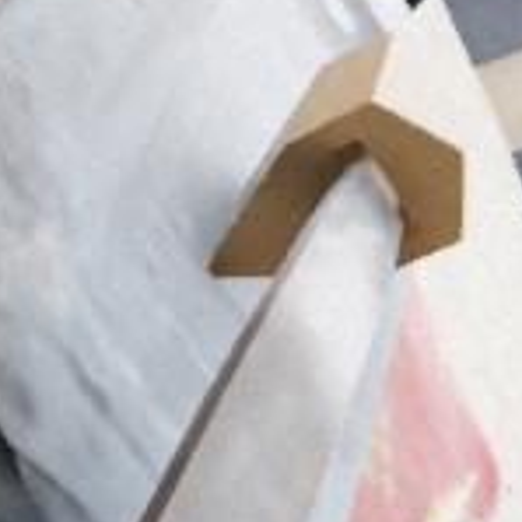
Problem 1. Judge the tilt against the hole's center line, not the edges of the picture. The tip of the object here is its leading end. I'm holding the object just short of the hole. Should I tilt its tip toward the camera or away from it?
Away from the camera.
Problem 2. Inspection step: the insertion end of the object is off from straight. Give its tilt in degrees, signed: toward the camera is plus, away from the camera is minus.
4.1°
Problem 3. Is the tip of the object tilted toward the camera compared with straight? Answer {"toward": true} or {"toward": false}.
{"toward": true}
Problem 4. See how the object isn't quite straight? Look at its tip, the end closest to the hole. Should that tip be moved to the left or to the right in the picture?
Left
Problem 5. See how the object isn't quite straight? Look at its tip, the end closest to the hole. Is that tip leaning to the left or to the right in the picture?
Right
